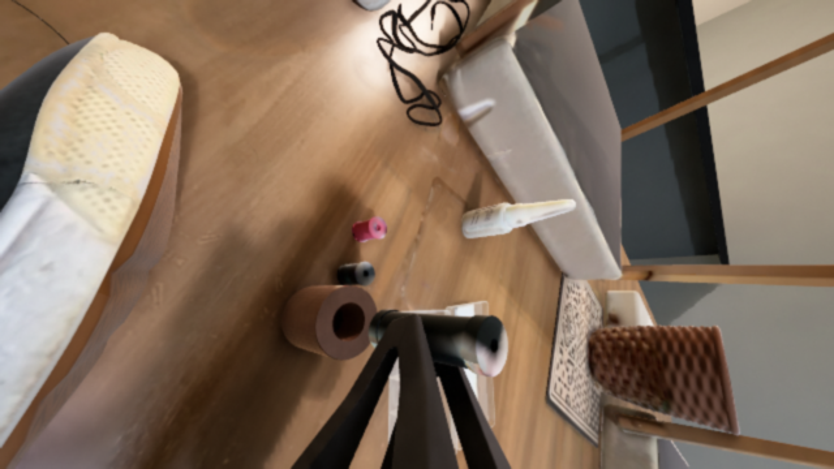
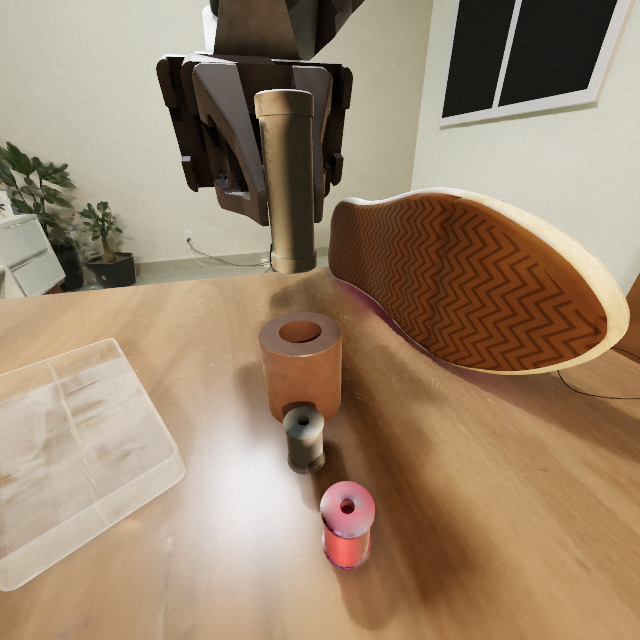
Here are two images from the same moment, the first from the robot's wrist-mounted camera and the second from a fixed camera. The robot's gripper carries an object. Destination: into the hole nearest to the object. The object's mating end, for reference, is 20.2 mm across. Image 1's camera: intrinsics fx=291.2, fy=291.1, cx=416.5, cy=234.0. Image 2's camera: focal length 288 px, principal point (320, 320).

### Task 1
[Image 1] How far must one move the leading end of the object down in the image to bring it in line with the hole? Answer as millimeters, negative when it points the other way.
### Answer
-1.7

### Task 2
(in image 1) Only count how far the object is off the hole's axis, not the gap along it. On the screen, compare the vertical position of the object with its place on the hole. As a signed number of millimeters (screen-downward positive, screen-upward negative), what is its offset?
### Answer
+1.7 mm

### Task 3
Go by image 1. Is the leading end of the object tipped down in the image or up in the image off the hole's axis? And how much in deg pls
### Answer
0°
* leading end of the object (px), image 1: (384, 329)
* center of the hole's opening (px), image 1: (349, 321)
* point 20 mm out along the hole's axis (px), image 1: (369, 324)
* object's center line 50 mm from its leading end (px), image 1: (466, 341)
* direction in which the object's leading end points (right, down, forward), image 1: [-0.70, 0.14, 0.70]
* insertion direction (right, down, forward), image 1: [-0.70, 0.14, 0.70]
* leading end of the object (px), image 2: (294, 266)
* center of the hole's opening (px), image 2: (300, 331)
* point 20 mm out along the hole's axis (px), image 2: (297, 295)
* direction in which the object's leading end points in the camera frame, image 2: [0.02, 0.87, 0.50]
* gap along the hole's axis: 33.6 mm
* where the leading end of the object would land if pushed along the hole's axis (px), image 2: (299, 329)
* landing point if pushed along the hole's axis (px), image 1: (348, 324)
